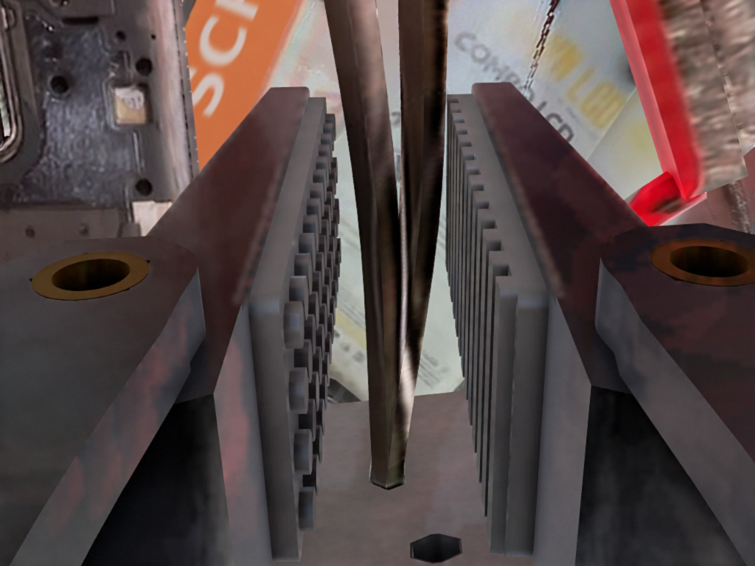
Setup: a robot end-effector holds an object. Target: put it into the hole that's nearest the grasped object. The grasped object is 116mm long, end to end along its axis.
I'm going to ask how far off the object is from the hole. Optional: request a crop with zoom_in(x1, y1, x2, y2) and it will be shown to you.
zoom_in(250, 226, 590, 566)
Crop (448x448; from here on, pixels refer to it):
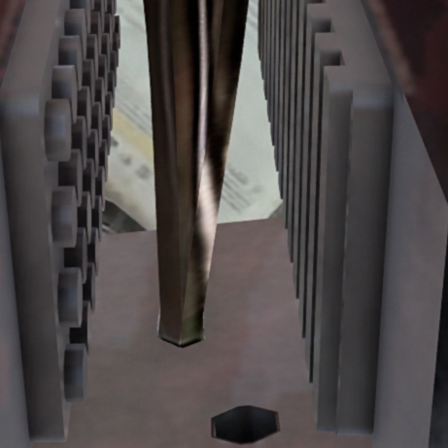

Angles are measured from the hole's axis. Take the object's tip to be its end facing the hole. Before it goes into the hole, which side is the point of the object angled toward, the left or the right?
It's angled toward the left.

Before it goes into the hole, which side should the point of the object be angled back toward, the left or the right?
It should be angled back toward the right.

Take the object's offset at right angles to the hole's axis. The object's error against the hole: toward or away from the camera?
Away

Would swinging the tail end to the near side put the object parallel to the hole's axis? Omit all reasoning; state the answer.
no

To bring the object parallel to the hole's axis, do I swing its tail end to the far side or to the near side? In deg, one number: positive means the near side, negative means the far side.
-10

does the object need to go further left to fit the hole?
no
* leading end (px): (181, 333)
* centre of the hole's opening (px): (245, 424)
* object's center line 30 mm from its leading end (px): (185, 85)
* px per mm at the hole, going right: 9.1

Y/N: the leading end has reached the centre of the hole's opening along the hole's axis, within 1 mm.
no
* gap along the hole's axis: 12 mm
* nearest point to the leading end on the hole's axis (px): (234, 330)
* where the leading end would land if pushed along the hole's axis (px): (193, 426)
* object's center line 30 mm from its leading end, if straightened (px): (147, 68)
